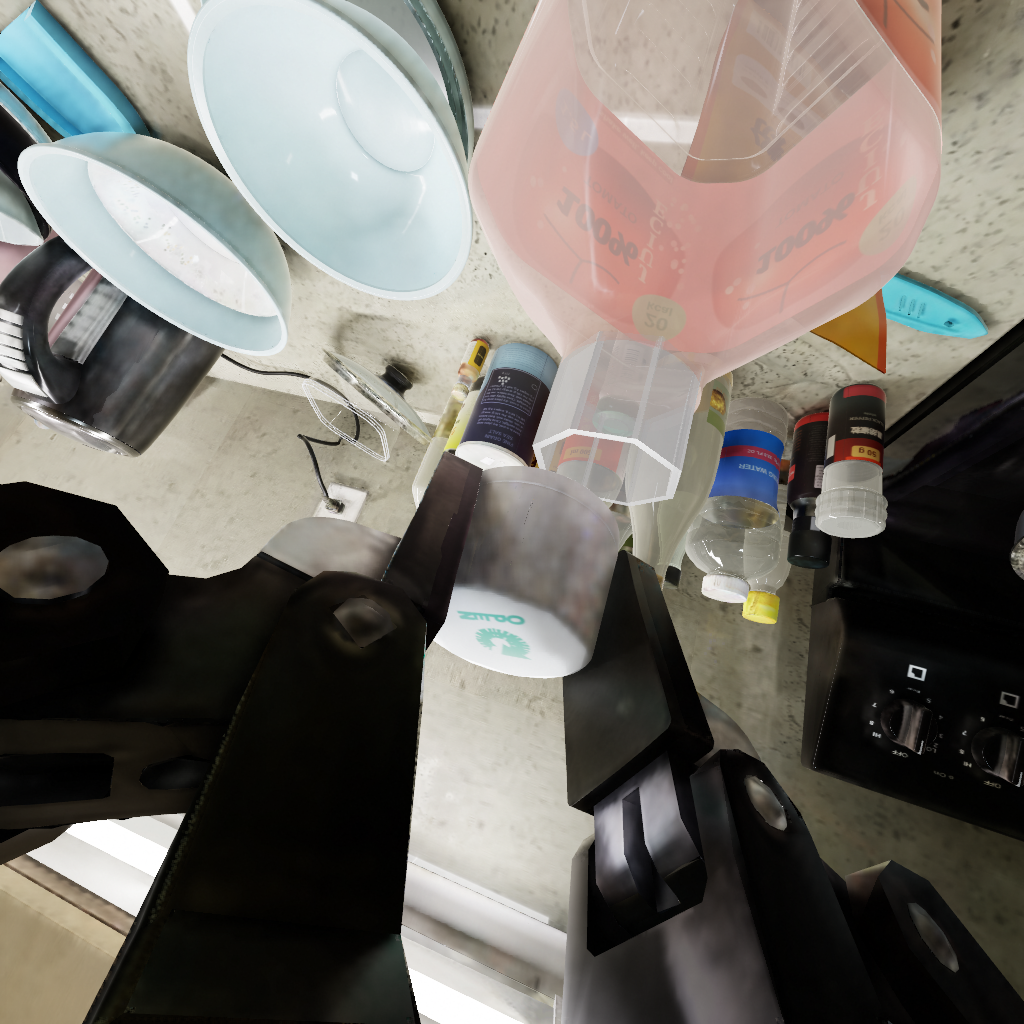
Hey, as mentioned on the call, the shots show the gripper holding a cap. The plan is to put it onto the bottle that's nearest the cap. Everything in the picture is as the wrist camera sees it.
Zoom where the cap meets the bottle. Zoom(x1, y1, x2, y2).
zoom(360, 230, 800, 670)
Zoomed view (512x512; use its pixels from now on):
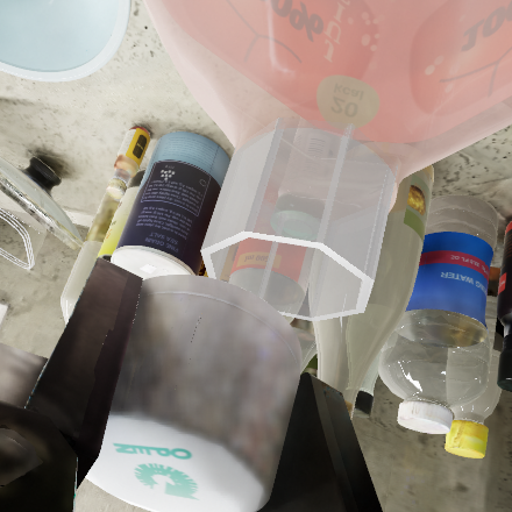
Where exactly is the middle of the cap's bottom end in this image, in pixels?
(200, 347)
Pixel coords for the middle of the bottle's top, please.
(283, 281)
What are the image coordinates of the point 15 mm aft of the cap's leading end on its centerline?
(178, 424)
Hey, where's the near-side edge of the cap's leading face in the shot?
(214, 276)
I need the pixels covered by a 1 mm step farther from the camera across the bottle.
3.0
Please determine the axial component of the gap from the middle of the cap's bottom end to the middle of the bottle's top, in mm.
11
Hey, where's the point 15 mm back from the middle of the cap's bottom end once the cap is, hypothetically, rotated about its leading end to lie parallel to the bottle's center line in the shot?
(173, 434)
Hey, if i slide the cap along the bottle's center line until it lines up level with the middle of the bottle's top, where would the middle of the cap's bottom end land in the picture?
(219, 287)
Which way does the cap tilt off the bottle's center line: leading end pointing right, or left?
Left
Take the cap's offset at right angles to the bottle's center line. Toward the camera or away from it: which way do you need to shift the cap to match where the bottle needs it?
Toward
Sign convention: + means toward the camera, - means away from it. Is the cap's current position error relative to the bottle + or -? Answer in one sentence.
The error is -.
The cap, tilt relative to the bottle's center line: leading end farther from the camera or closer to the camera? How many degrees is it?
21° farther
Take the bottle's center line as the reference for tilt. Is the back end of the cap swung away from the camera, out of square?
No
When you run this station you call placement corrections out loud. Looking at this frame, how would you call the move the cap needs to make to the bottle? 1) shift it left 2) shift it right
2
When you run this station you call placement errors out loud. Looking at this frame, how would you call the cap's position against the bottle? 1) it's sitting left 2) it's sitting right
1
